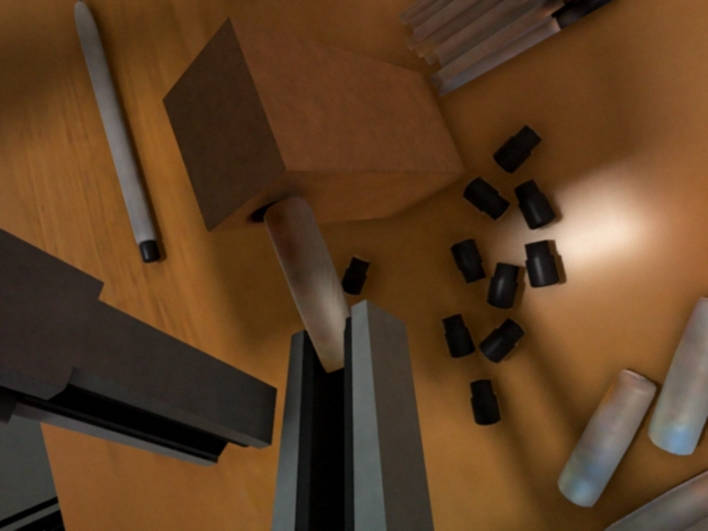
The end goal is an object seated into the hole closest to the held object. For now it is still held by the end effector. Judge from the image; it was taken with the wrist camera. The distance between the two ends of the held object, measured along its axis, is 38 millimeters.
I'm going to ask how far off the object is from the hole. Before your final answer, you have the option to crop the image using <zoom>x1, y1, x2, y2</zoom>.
<zoom>170, 180, 410, 420</zoom>
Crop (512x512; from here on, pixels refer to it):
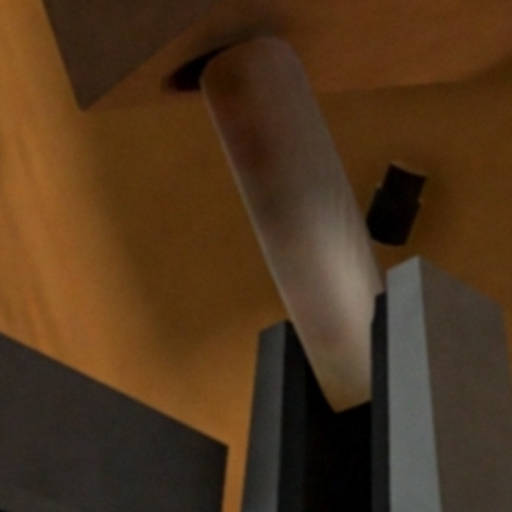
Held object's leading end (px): [242, 54]
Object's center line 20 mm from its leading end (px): [311, 230]
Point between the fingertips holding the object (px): [378, 327]
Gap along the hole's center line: 1.0 mm
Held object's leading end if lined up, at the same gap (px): [224, 76]
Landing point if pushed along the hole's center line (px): [239, 45]
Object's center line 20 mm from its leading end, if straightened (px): [308, 231]
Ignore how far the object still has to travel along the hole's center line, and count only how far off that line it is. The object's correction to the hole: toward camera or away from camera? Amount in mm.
Away from camera, 5.1 mm.
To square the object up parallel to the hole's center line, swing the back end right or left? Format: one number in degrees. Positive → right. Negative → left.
-1
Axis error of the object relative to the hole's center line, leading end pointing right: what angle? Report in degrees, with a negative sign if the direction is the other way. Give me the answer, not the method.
-1
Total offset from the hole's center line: 5.7 mm
